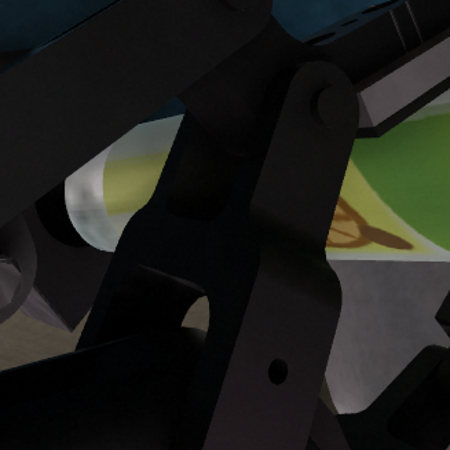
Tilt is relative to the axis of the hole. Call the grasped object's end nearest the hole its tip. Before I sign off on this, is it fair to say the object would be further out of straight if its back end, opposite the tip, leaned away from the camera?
Yes

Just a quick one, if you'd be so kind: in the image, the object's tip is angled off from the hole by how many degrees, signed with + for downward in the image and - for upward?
+3°

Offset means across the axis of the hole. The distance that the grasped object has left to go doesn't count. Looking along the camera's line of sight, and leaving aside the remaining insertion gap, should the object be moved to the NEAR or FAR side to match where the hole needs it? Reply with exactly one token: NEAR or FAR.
FAR

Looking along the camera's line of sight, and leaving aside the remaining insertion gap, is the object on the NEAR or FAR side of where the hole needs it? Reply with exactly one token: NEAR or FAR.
NEAR
